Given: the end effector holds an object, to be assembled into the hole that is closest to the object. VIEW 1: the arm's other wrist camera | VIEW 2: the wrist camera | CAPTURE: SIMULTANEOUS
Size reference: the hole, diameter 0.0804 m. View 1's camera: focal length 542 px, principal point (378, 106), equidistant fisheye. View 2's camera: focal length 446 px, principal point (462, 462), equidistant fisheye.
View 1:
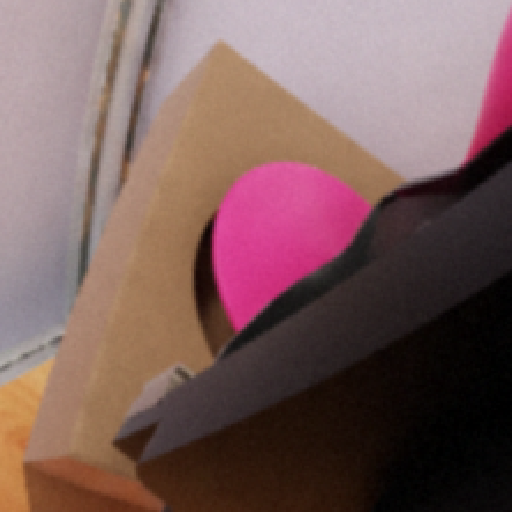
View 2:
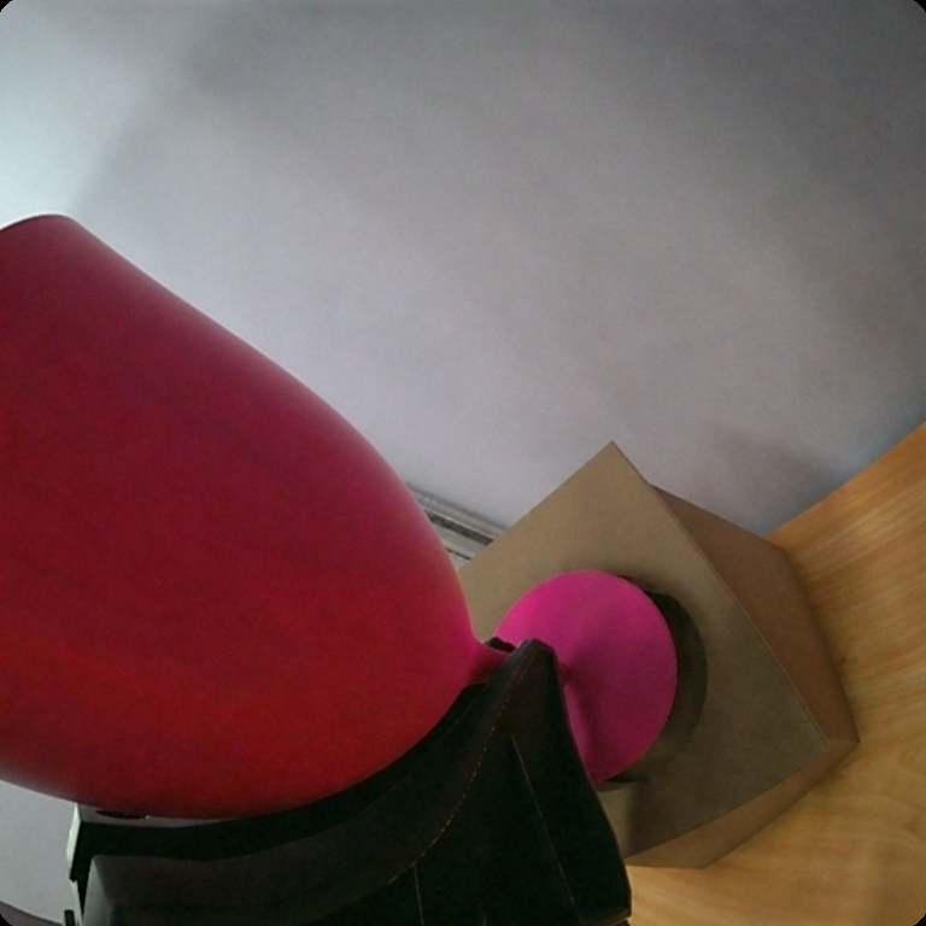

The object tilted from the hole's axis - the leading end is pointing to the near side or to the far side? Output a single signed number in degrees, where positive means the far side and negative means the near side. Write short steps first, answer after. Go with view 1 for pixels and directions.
If it were straight, the object would be seen about 49° from end-on
It's seen about 48° from end-on
Its tail end leans 49 - 48 = 1° to the near side, so its leading end points to the far side
Answer: 1
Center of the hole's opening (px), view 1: (312, 307)
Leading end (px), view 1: (327, 280)
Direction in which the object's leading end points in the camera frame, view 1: [-0.69, 0.55, 0.46]
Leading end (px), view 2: (570, 677)
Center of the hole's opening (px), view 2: (596, 682)
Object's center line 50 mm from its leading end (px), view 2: (472, 661)
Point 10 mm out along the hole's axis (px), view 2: (583, 680)
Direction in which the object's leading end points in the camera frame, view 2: [0.68, 0.43, 0.59]
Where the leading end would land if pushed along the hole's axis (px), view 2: (584, 679)
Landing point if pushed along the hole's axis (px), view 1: (304, 292)
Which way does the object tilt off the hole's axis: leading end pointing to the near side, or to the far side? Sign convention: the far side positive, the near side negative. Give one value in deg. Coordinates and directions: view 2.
-1
